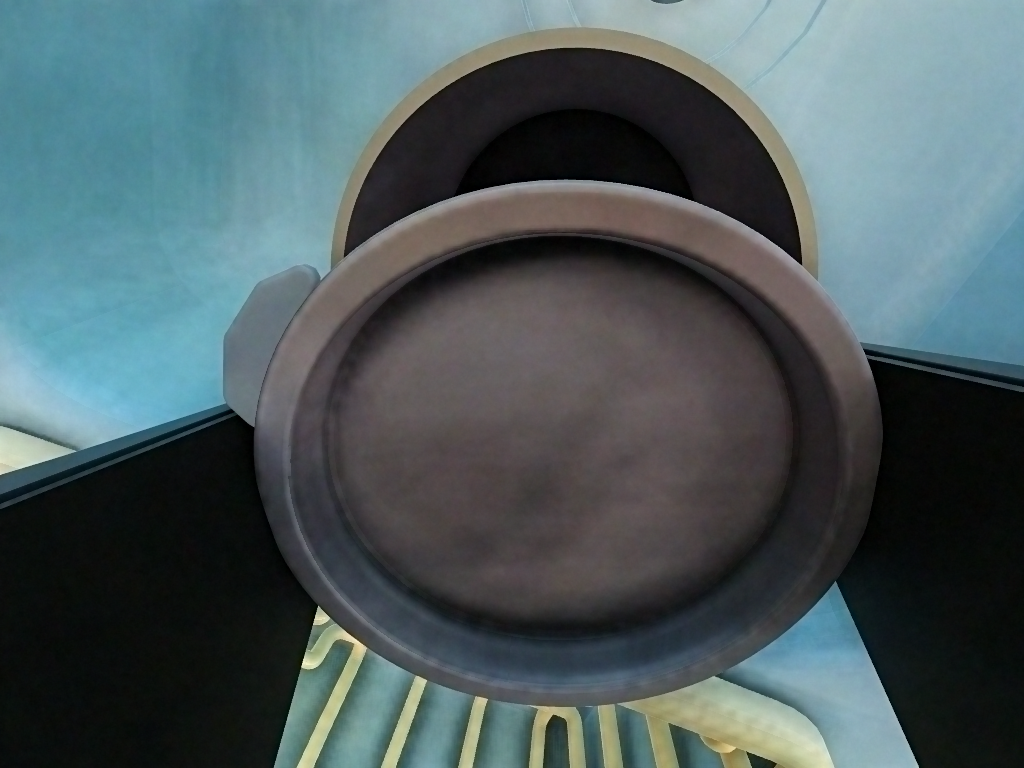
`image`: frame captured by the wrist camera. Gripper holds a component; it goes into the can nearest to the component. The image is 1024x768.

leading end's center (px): (553,468)
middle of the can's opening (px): (556,317)
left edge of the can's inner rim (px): (343,293)
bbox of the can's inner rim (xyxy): [345, 48, 802, 494]
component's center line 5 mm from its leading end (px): (554,493)
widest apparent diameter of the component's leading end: 472 px
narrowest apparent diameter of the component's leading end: 403 px
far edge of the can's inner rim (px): (536,494)
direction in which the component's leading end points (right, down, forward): [0.05, -0.39, 0.92]
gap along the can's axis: 11.3 mm
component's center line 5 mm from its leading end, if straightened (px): (550,494)
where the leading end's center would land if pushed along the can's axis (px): (557,423)
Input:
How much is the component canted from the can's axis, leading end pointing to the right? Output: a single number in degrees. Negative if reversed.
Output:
-5
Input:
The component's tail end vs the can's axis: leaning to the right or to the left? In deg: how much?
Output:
right, 5°
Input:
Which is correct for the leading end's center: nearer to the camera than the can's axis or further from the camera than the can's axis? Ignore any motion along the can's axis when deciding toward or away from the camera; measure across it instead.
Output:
further
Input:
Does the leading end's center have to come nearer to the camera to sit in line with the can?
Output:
yes
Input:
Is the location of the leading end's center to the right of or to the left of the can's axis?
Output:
right
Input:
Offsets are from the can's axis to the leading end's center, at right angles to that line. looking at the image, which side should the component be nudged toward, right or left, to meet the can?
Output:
left
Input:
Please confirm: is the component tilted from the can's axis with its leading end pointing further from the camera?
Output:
yes
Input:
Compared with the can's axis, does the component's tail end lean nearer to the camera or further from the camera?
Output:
nearer
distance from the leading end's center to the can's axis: 16.1 mm
